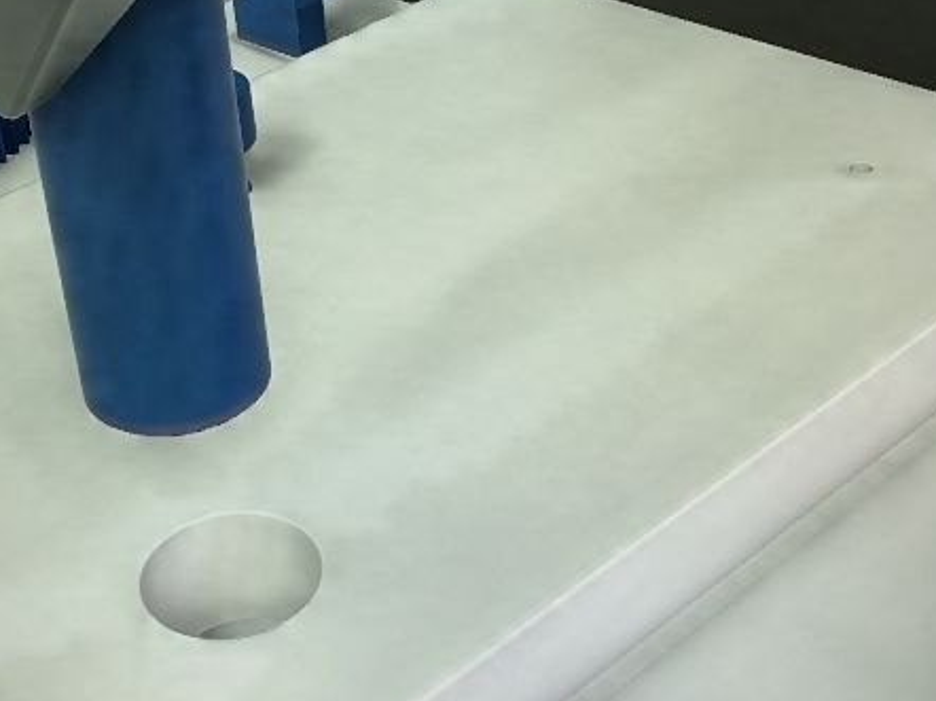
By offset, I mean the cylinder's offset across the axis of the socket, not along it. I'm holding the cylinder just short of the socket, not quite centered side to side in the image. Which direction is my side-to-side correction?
Rightward.

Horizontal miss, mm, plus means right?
-1.6 mm

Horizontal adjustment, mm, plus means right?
1.6 mm

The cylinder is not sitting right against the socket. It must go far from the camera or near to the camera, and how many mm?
Far from the camera, by 1.1 mm.

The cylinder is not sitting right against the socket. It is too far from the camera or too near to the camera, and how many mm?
Too near to the camera, by 1.1 mm.
